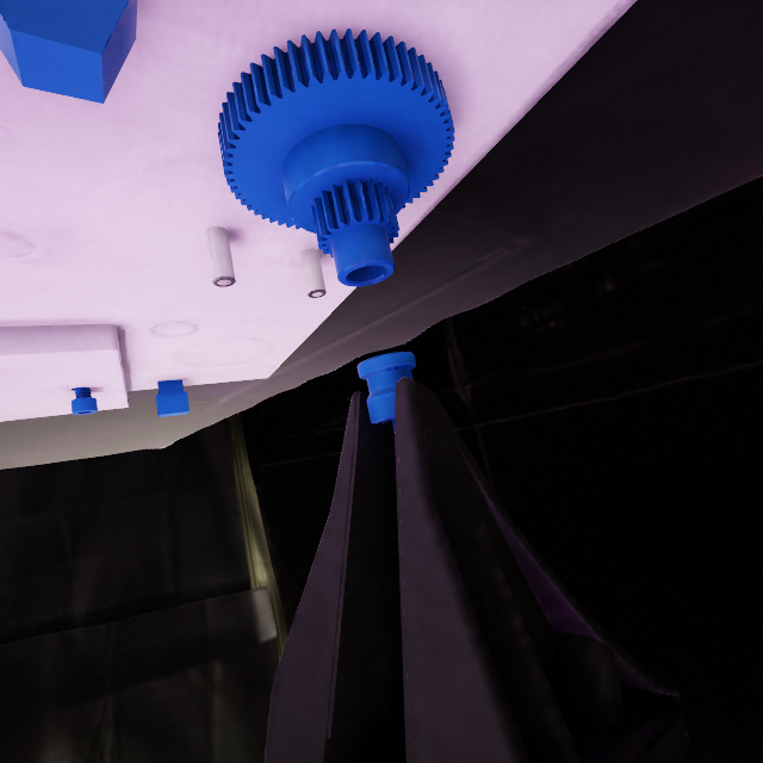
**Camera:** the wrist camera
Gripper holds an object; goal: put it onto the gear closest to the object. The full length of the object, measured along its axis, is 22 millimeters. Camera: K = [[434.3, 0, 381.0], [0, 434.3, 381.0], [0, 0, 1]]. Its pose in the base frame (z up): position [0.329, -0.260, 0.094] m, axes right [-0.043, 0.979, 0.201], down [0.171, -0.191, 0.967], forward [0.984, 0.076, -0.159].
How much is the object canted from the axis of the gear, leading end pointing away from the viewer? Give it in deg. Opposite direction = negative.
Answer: -1

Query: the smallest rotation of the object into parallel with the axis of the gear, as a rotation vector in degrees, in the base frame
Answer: [0, -1, 0]

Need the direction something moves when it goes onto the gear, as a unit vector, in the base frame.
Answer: [0.00, 0.00, -1.00]

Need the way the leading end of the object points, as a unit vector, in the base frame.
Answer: [-0.02, -0.01, -1.00]

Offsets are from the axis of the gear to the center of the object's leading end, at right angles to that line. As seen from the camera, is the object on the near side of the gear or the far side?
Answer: near

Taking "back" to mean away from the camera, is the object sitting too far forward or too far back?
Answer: too far forward

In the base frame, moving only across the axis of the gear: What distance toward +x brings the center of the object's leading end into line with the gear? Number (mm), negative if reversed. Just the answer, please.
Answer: 1.7

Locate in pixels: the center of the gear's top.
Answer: [366, 275]

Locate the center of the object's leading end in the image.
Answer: [385, 359]

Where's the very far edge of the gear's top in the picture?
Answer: [369, 286]

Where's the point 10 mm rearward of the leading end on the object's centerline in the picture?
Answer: [393, 398]

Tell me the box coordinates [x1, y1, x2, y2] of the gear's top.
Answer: [338, 261, 395, 287]

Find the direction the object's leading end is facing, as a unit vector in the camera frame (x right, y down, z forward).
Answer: [-0.21, -0.97, 0.14]

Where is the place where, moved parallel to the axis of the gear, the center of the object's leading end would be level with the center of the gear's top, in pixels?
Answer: [367, 272]

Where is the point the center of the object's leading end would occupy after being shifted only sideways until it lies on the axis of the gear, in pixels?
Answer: [384, 361]
